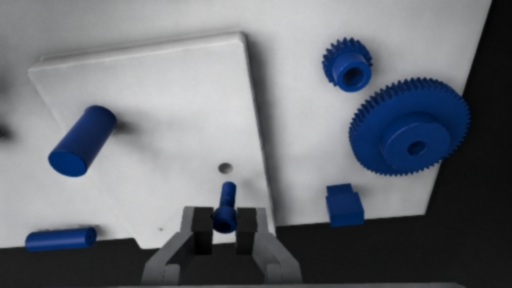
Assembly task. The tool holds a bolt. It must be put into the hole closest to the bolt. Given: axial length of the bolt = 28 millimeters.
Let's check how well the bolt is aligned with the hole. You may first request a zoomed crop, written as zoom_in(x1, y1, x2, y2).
zoom_in(180, 150, 280, 250)
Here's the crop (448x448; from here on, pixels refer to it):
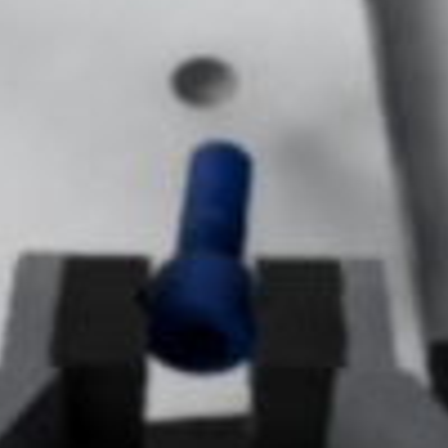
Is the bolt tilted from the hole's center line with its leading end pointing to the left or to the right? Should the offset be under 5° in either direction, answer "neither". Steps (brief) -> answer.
Leading end at (221, 161)
20 mm back along its center line: (206, 283)
If it were straight, that would be at (208, 286)
The difference has a component of 2.6 px to the left
At about 8.59 px/mm, that's 2.6 / 8.59 = 0.3 mm
Its tail end leans asin(0.3 / 20) = 1° that way, so its leading end points to the right
=> neither
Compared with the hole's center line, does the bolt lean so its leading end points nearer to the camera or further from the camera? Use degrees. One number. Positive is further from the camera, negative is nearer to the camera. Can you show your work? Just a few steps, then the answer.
Leading end at (221, 161)
20 mm back along its center line: (206, 283)
If it were straight, that would be at (208, 286)
The difference has a component of 2.1 px nearer to the camera
At about 5.5 px/mm, that's 2.1 / 5.5 = 0.4 mm
Its tail end leans asin(0.4 / 20) = 1° that way, so its leading end points further from the camera
=> +1
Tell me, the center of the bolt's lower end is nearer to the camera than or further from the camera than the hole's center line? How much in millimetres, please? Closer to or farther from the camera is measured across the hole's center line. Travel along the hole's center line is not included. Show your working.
Leading end at (221, 161), hole at (205, 84)
Gap along the axis ≈ 11.3 mm
Pushed straight in, it lands at (228, 100)
Its miss has a component of 13.7 px further from the camera
Scale that way ≈ 5.43 px/mm
Offset = 13.7 / 5.43 = 2.5 mm
=> further, 2.5 mm
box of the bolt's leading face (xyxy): [189, 138, 253, 183]
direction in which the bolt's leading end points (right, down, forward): [0.02, -0.60, 0.80]
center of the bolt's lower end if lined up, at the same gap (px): (198, 145)
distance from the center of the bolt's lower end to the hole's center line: 4.1 mm
